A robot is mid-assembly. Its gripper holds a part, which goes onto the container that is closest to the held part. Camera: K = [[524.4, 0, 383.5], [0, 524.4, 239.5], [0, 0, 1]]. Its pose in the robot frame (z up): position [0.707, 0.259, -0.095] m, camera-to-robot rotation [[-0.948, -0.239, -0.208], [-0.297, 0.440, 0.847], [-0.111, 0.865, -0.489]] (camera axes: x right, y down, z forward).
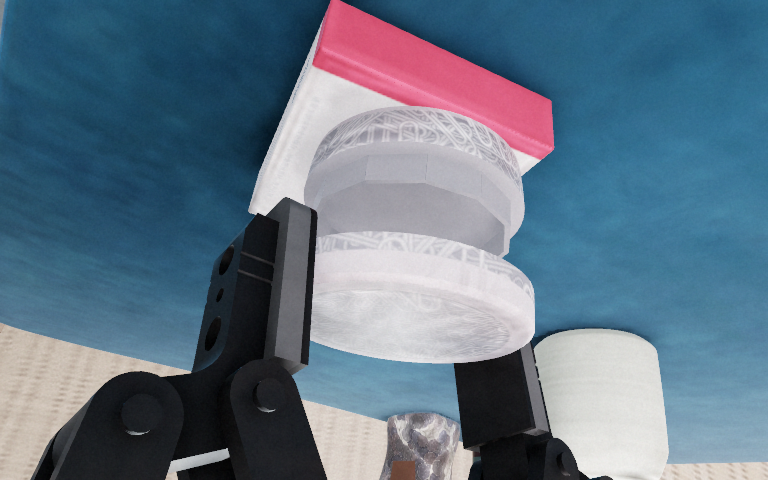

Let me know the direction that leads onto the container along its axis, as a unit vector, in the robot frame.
[0.00, 0.00, -1.00]
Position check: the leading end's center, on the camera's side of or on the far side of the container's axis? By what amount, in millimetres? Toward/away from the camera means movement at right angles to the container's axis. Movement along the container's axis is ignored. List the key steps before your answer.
Leading end at (402, 291), container at (409, 238)
Gap along the axis ≈ 19.7 mm
Pushed straight on, it lands at (409, 223)
Its miss has a component of 15.1 px towards the camera
Scale that way ≈ 1.87 px/mm
Offset = 15.1 / 1.87 = 8.1 mm
So: camera's side, 8.1 mm
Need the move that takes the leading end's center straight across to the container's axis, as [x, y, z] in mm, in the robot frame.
[-2.7, 7.6, 0.0]
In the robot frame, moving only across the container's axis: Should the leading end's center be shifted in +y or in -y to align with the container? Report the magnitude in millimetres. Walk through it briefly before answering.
Move right ≈ 0.3 mm, along [-0.96, -0.29, 0.00]
Move away from the camera ≈ 8.1 mm, along [-0.29, 0.96, 0.00]
y: 0.3 × -0.29 + 8.1 × 0.96 = 7.7 mm
So: +y, 7.7 mm
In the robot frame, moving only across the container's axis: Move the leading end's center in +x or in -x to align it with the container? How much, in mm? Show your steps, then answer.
Move right ≈ 0.3 mm, along [-0.96, -0.29, 0.00]
Move away from the camera ≈ 8.1 mm, along [-0.29, 0.96, 0.00]
x: 0.3 × -0.96 + 8.1 × -0.29 = -2.6 mm
So: -x, 2.6 mm
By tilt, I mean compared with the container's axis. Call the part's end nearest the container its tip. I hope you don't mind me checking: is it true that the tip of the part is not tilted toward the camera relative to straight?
No
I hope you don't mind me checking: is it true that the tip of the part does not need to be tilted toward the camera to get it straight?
Yes
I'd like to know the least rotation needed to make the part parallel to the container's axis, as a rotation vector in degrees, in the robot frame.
[3, 1, 0]
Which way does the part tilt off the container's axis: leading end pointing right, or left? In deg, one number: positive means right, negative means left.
0
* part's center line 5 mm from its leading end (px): (400, 310)
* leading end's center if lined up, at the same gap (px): (402, 304)
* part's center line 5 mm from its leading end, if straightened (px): (400, 310)
